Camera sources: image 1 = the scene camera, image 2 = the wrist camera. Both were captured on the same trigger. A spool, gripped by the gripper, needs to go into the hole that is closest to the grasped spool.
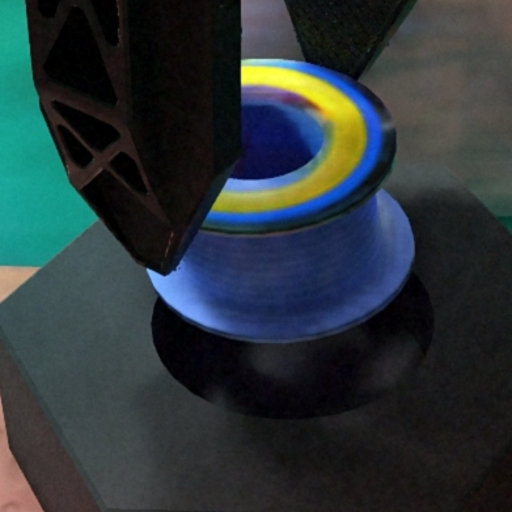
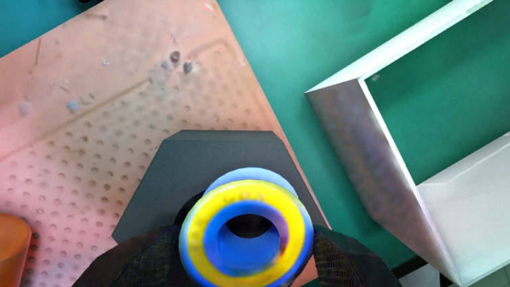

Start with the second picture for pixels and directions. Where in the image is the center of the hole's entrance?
(224, 233)
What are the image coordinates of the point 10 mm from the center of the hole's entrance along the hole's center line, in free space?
(223, 249)
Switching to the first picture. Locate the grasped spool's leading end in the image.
(280, 251)
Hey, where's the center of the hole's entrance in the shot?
(292, 317)
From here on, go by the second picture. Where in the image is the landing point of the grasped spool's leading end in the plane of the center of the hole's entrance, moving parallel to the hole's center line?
(249, 213)
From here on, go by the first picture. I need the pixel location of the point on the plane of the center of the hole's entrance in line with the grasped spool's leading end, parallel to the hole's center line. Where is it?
(280, 260)
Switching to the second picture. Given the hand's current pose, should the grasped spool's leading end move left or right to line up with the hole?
left
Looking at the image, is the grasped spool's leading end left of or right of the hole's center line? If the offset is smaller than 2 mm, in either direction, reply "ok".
right
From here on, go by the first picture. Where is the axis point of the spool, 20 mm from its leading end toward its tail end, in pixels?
(274, 149)
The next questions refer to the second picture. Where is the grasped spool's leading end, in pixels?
(249, 215)
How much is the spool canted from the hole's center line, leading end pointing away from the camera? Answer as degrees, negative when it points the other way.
1.1
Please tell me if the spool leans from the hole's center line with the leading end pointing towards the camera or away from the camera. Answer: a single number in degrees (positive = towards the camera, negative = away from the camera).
-1.1
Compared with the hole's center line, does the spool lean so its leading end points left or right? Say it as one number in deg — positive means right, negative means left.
0.3
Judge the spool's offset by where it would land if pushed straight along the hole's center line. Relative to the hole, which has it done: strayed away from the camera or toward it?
toward
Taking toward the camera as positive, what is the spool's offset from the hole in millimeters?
9.3 mm
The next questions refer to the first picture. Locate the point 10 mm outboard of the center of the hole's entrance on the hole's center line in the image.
(291, 267)
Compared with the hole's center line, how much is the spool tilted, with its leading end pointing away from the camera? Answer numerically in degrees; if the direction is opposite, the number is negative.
-0.4
